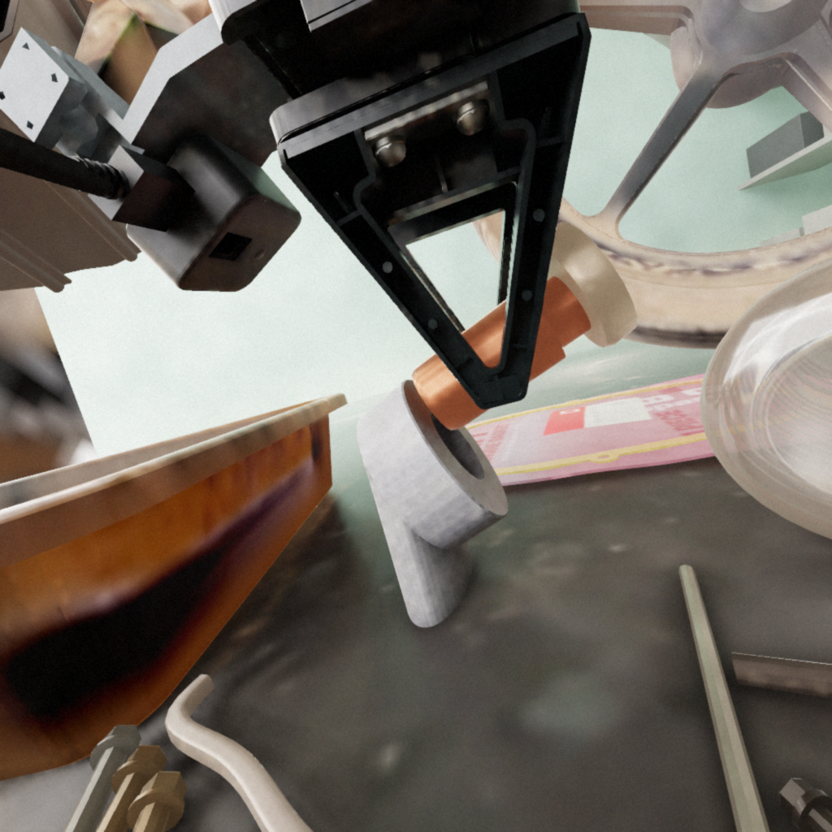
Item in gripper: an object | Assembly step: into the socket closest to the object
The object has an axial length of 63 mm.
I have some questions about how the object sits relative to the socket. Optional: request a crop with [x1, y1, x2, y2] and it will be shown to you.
[310, 170, 670, 530]
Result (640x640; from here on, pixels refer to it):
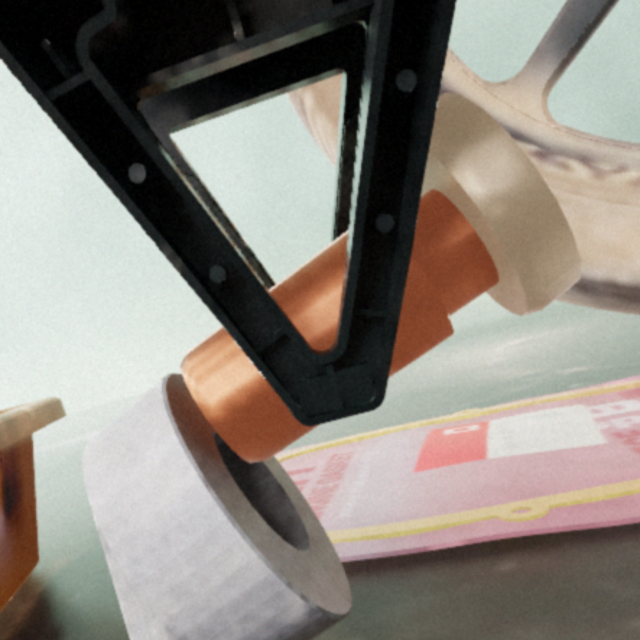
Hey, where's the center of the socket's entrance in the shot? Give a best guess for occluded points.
[262, 486]
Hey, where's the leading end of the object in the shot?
[218, 411]
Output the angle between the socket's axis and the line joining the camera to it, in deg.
76
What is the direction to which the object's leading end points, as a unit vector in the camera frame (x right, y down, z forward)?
[-0.79, 0.56, 0.26]
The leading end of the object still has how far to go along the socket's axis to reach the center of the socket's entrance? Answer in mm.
3.7 mm
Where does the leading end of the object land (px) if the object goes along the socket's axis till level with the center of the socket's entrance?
[204, 423]
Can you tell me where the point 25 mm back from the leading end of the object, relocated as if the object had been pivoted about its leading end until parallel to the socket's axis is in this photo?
[323, 328]
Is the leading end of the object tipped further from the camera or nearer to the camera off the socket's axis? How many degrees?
1° nearer
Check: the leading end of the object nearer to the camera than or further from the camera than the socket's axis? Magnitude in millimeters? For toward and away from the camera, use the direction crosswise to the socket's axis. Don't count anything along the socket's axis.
5.9 mm nearer
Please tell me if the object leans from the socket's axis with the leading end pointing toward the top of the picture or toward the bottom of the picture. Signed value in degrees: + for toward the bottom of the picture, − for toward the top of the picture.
-3
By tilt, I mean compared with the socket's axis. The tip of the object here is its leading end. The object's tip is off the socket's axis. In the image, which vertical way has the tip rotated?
Up
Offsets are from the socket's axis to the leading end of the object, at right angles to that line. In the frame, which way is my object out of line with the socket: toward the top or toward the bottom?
top
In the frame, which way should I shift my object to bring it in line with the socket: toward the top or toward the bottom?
bottom
